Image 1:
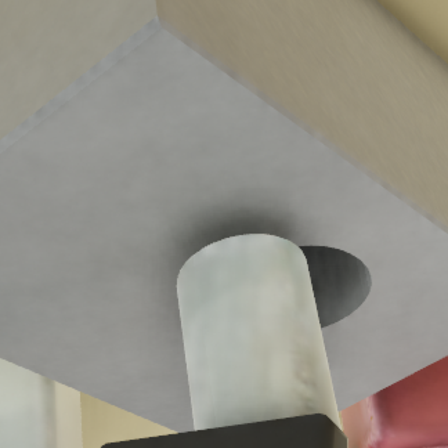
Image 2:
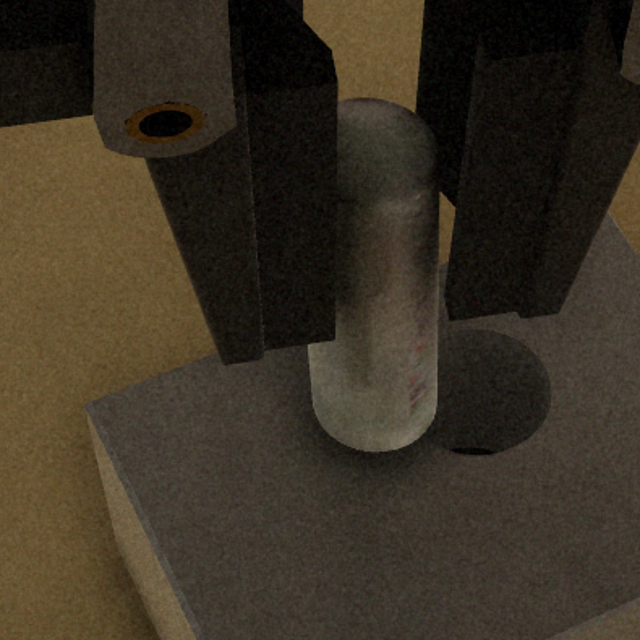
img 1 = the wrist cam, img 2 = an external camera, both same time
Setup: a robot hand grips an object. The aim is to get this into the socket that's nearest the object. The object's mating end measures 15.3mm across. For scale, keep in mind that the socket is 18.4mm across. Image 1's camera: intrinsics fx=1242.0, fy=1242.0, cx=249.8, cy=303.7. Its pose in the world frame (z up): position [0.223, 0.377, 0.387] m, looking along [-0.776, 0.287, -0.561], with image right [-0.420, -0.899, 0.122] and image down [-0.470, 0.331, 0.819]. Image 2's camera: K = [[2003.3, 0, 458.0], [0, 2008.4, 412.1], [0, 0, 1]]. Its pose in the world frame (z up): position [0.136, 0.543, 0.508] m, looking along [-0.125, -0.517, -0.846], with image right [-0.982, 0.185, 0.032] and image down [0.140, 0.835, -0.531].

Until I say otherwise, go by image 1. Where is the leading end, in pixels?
[240, 265]
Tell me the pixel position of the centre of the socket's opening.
[297, 292]
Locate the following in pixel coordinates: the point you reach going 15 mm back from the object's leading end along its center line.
[260, 377]
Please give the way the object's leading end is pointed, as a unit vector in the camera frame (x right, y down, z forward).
[-0.15, -0.81, 0.56]
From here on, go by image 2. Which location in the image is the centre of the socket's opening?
[476, 390]
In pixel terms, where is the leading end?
[375, 406]
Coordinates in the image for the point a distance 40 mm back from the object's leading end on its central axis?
[374, 190]
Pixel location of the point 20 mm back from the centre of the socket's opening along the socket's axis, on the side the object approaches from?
[483, 295]
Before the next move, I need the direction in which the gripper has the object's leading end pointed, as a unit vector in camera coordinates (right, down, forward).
[-0.03, 0.55, 0.83]
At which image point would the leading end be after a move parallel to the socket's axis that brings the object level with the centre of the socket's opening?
[375, 419]
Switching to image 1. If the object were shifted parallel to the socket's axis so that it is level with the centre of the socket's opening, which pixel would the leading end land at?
[237, 244]
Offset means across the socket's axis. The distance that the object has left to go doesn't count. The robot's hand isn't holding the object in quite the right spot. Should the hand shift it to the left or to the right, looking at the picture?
It should shift it to the right.
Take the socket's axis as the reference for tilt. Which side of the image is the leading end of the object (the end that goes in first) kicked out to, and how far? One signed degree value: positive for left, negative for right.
2°
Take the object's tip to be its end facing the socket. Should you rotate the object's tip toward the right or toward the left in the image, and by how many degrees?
Toward the right, 2°
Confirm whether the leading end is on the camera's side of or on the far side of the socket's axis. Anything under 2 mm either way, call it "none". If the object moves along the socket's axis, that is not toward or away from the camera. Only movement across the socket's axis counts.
Camera's side
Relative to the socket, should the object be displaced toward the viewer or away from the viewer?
Away from the viewer
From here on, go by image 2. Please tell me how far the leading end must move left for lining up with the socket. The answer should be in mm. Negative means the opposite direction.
-12.2
